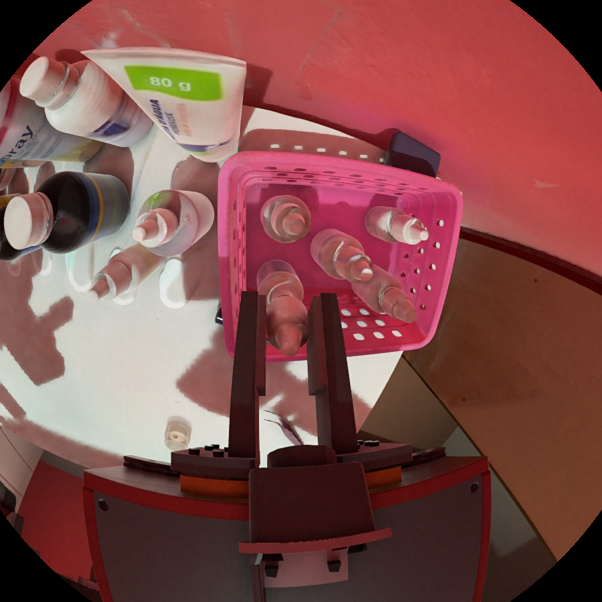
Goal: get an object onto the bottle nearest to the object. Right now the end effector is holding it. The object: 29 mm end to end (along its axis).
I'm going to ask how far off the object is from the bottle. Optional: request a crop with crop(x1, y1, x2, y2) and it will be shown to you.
crop(200, 220, 350, 370)
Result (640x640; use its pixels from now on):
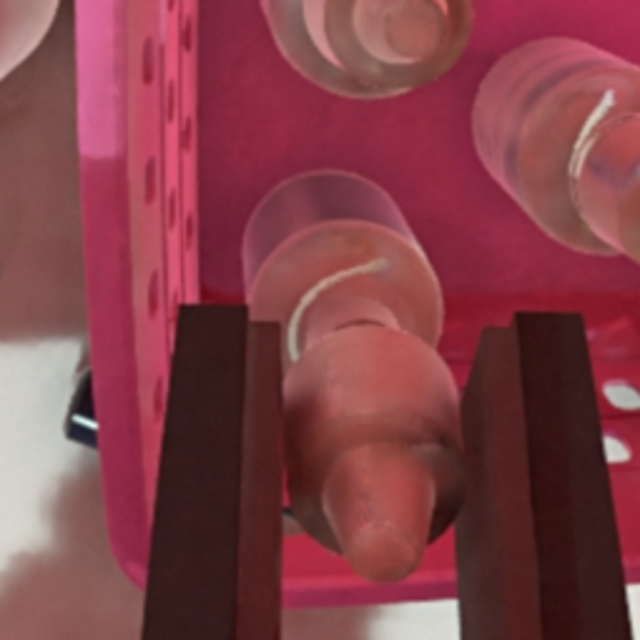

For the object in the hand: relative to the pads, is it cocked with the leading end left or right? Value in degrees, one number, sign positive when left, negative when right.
0

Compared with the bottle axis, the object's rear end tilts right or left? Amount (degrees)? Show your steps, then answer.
Leading end at [368, 405]
20 mm back along its center line: [379, 502]
If it were straight, that would be at [395, 500]
The difference has a component of 16.8 px left
At about 10.53 px/mm, that's 16.8 / 10.53 = 1.6 mm
Its rear end leans asin(1.6 / 20) = 5° that way, so its leading end points right
So: 5 degrees left

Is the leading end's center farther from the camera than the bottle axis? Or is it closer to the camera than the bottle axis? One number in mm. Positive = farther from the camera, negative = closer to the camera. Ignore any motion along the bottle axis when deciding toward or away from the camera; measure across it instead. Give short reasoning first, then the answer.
Leading end at [368, 405], bottle at [360, 364]
Gap along the axis ≈ 28.3 mm
Pushed straight on, it lands at [340, 311]
Its miss has a component of 56.3 px closer to the camera
Scale that way ≈ 6.69 px/mm
Offset = 56.3 / 6.69 = 8.4 mm
So: -8.4
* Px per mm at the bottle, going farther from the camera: 6.5
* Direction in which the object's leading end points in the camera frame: [-0.10, -0.41, 0.91]
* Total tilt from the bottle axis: 5 degrees
